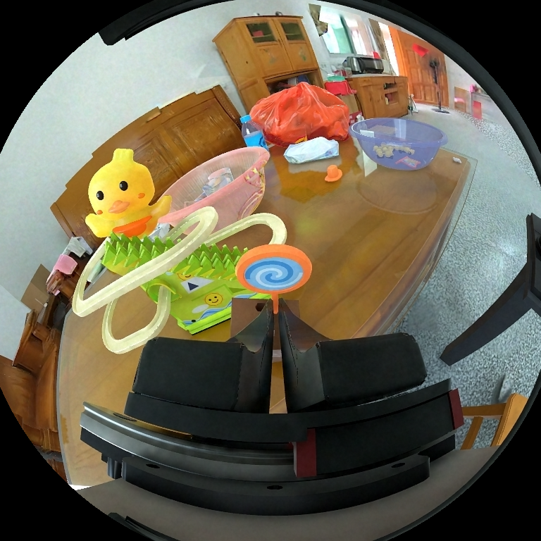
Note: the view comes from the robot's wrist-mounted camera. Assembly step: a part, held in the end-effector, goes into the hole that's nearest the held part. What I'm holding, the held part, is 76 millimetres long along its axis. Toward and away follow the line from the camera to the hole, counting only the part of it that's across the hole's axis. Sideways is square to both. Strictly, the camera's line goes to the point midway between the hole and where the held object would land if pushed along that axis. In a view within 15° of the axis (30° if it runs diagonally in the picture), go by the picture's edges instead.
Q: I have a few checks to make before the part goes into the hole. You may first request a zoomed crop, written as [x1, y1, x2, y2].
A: [240, 230, 350, 340]
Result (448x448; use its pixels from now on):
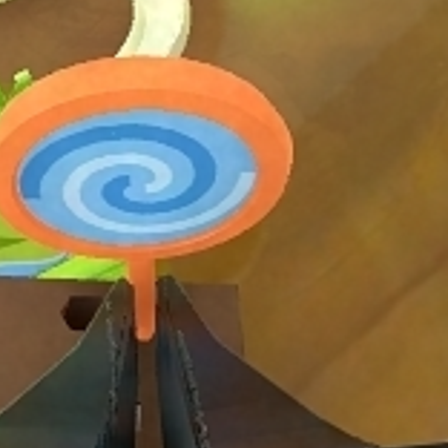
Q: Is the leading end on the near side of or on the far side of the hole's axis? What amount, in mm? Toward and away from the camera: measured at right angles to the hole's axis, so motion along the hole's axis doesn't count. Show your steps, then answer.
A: Leading end at (143, 332), hole at (122, 315)
Gap along the axis ≈ 2.7 mm
Pushed straight in, it lands at (140, 336)
Its miss has a component of 11.3 px to the near side
Scale that way ≈ 4.69 px/mm
Offset = 11.3 / 4.69 = 2.4 mm
=> near side, 2.4 mm
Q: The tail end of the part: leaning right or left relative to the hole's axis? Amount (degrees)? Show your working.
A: Leading end at (143, 332)
50 mm back along its center line: (137, 188)
If it were straight, that would be at (210, 211)
The difference has a component of 75.3 px left
At about 7.14 px/mm, that's 75.3 / 7.14 = 10.5 mm
Its tail end leans asin(10.5 / 50) = 12° that way, so its leading end points right
=> left, 12°
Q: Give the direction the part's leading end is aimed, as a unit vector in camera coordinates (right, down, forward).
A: [0.04, 0.58, 0.81]
